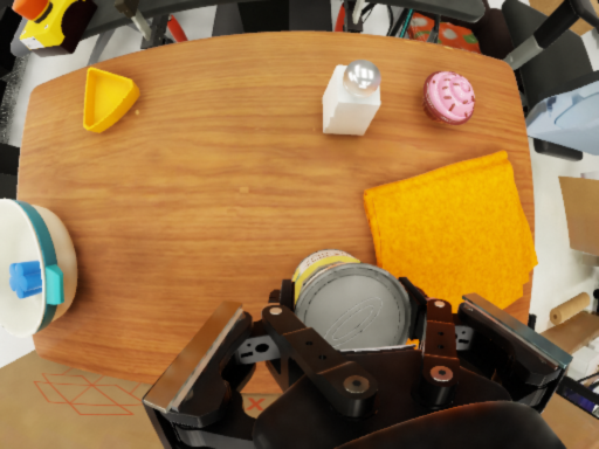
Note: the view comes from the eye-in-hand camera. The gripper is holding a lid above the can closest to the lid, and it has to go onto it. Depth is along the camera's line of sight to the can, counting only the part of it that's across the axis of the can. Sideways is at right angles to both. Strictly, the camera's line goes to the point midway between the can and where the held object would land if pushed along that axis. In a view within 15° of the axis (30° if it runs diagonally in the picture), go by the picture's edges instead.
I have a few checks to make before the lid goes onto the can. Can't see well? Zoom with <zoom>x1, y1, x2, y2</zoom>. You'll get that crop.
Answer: <zoom>250, 210, 430, 390</zoom>
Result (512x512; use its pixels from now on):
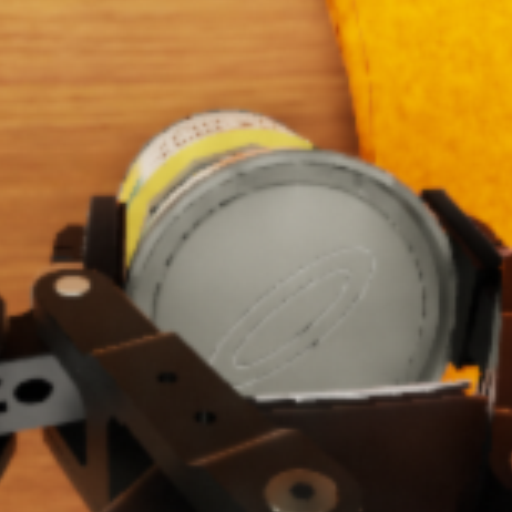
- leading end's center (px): (282, 305)
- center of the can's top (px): (254, 267)
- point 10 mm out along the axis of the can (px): (262, 280)
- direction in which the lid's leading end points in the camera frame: [-0.01, 0.05, 1.00]
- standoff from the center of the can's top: 30.1 mm
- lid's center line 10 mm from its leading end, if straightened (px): (293, 323)
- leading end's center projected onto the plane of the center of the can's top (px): (257, 262)
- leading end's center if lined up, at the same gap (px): (279, 310)

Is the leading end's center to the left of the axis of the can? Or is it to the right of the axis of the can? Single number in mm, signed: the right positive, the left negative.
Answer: 1.1

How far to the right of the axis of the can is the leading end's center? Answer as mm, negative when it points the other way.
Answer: 1.1
